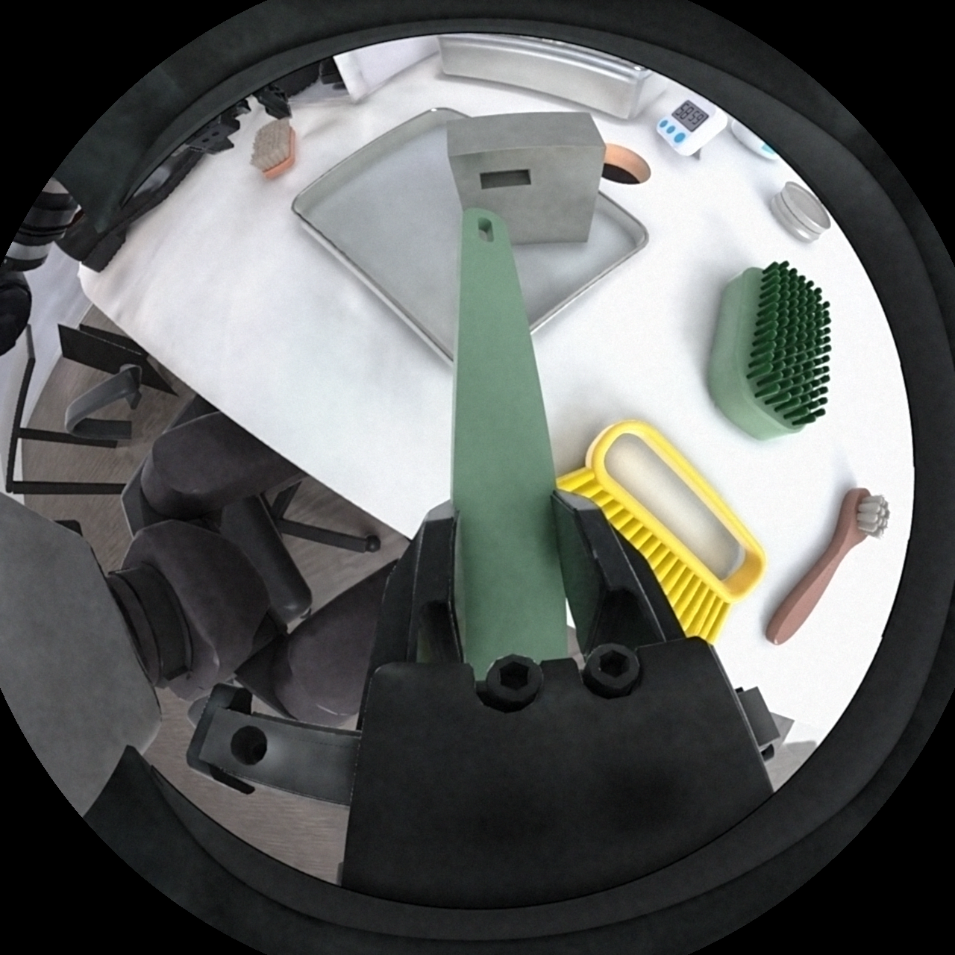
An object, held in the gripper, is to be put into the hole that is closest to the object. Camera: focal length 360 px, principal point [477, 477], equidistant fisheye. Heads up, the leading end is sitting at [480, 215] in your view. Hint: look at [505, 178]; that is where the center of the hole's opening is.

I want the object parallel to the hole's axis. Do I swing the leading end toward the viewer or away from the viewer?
toward
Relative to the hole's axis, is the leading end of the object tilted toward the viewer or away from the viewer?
away
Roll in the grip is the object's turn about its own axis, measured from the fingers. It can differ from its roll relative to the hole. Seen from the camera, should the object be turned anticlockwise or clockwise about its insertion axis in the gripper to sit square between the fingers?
Anticlockwise
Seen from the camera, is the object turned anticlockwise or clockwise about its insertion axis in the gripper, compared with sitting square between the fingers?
Clockwise
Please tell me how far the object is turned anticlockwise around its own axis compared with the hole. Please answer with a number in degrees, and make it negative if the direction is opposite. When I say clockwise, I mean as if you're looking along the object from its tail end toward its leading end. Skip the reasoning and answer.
-26
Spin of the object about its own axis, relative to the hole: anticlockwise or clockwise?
clockwise
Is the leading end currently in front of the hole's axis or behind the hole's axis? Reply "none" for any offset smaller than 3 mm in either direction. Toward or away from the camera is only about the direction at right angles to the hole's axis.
behind
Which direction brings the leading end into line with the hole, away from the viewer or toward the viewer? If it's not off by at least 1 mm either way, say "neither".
toward
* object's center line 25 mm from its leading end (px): [483, 244]
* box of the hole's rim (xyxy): [478, 168, 531, 189]
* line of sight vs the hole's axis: 41°
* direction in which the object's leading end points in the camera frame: [-0.05, -0.96, 0.26]
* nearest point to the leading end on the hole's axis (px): [510, 206]
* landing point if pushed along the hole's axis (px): [478, 187]
